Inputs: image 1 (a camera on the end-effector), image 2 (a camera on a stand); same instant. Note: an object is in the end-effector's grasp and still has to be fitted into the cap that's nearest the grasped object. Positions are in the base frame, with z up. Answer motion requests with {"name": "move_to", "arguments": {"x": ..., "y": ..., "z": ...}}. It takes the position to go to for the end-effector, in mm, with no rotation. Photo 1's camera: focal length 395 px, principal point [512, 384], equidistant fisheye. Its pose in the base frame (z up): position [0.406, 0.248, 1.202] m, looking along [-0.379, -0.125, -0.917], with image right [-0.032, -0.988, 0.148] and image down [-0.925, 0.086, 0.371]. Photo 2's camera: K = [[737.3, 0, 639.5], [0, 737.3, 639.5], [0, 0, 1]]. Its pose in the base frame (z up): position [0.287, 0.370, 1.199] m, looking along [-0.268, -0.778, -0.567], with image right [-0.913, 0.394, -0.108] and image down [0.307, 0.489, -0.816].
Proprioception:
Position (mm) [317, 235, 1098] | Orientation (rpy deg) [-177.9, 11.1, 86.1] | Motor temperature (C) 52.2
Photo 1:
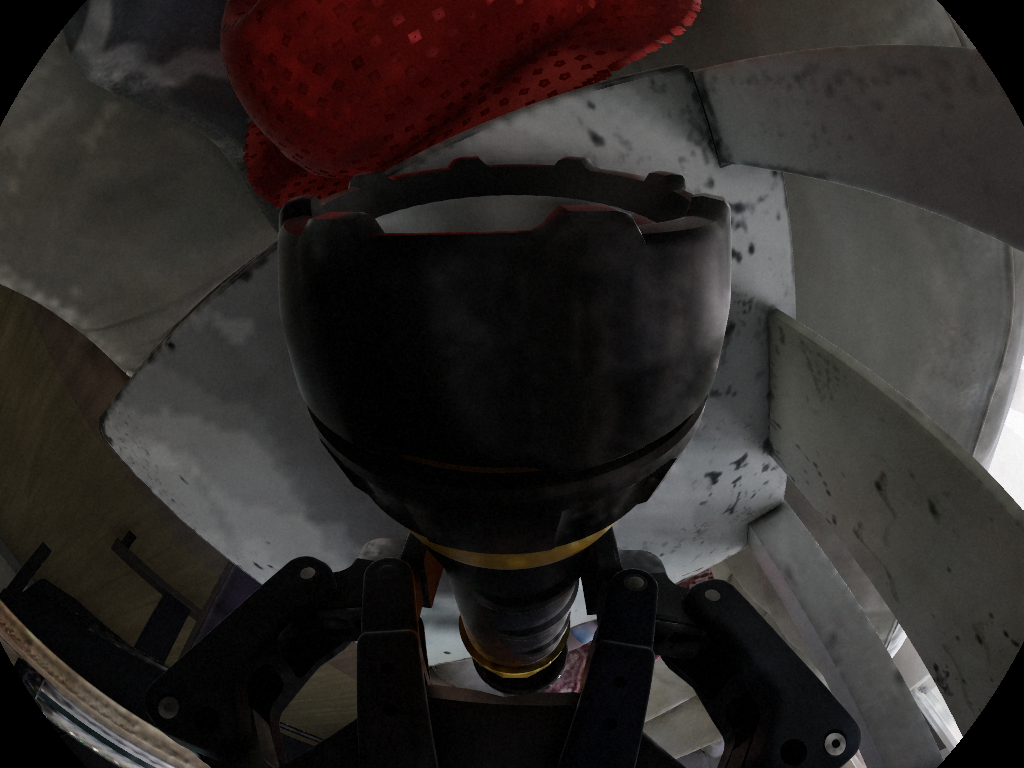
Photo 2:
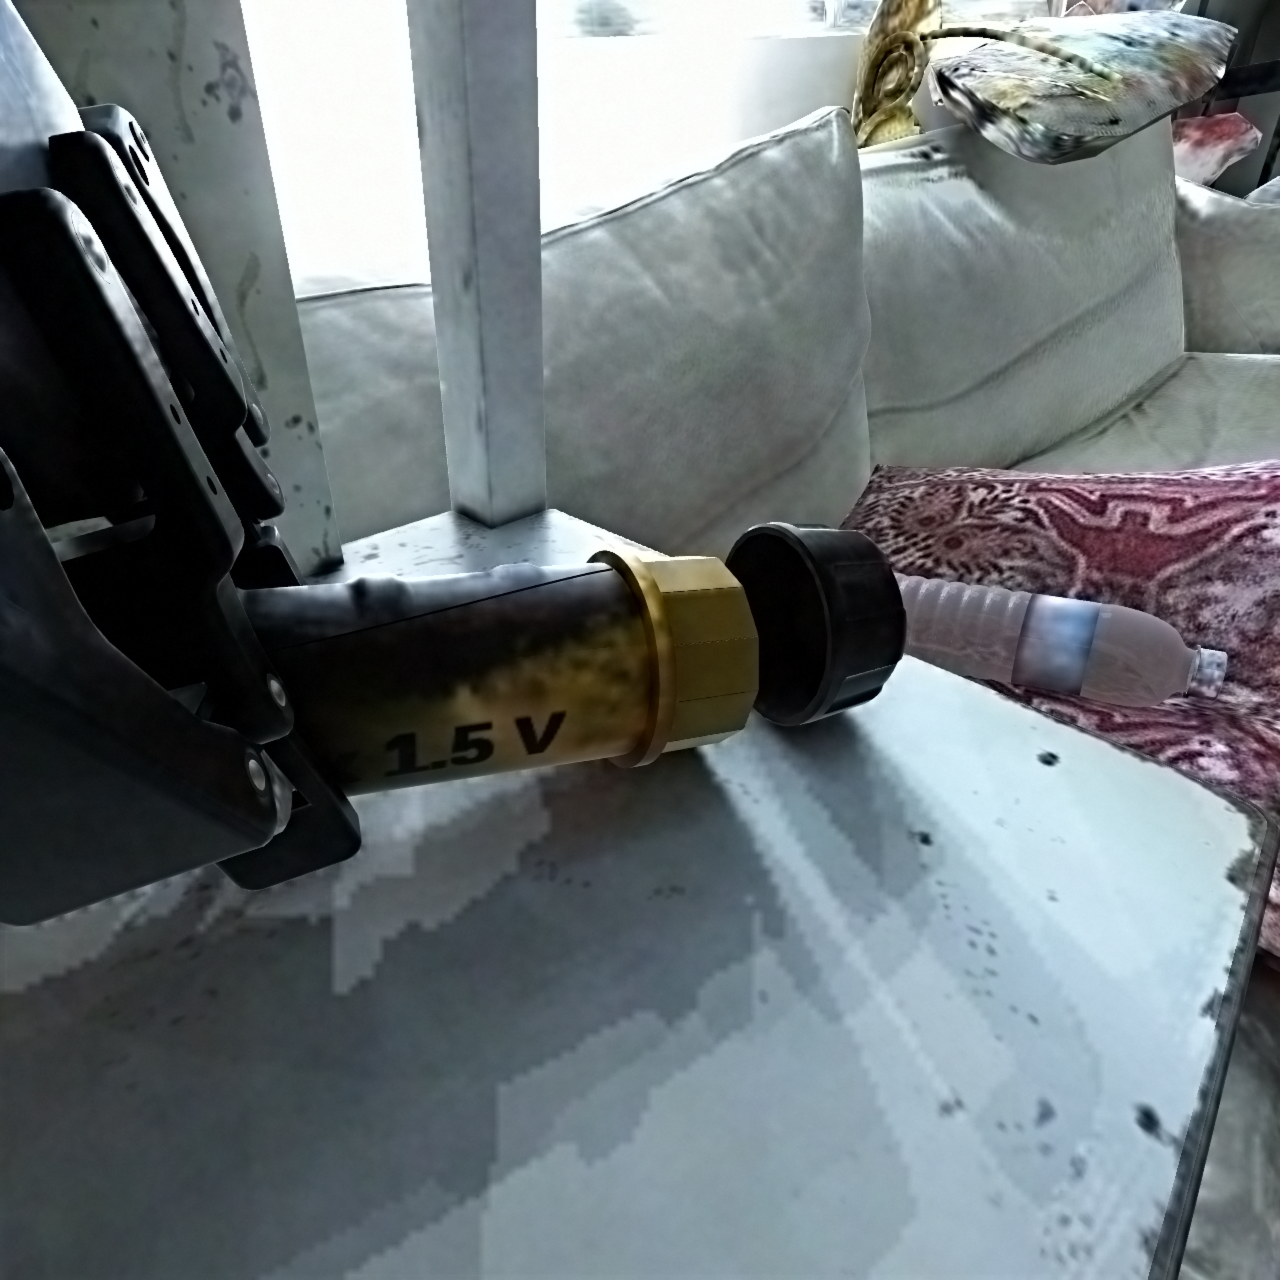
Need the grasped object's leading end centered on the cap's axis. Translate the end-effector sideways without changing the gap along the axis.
{"name": "move_to", "arguments": {"x": 317, "y": 233, "z": 1100}}
